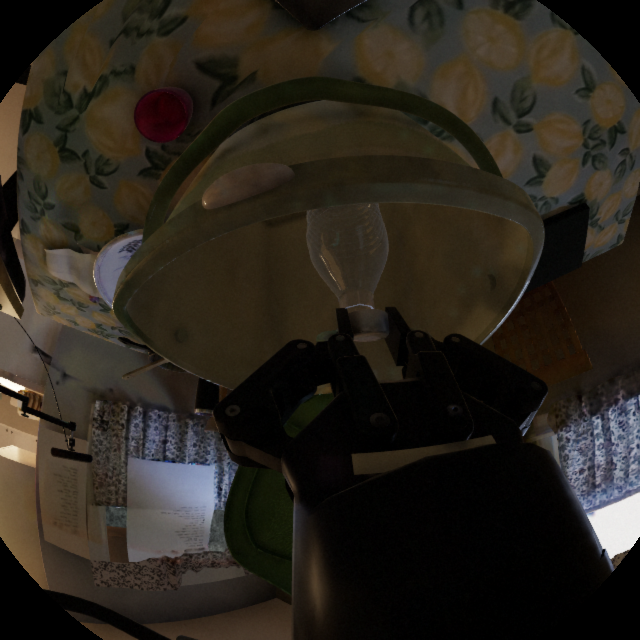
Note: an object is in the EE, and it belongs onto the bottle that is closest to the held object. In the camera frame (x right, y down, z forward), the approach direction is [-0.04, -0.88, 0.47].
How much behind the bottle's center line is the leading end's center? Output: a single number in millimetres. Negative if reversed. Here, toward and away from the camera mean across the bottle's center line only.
-2
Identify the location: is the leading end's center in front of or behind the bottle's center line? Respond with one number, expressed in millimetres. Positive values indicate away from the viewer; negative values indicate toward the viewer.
-2
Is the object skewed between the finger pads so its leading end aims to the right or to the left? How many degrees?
0°
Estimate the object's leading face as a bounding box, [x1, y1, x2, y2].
[344, 308, 388, 322]
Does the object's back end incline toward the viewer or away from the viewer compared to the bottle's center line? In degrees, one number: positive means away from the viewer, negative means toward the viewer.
+10
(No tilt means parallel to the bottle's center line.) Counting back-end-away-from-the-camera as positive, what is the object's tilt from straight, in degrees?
10 degrees
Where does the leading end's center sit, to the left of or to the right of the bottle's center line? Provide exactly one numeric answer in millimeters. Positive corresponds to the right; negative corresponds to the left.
+5
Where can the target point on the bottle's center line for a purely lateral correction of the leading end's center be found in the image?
(358, 318)
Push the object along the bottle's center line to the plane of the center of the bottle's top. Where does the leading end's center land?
(365, 310)
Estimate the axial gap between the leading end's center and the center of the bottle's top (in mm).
4
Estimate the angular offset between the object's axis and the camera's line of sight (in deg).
72
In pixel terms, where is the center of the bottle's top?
(357, 313)
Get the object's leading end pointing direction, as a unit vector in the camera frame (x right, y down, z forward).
[-0.02, -0.95, 0.30]
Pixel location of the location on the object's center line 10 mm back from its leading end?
(367, 330)
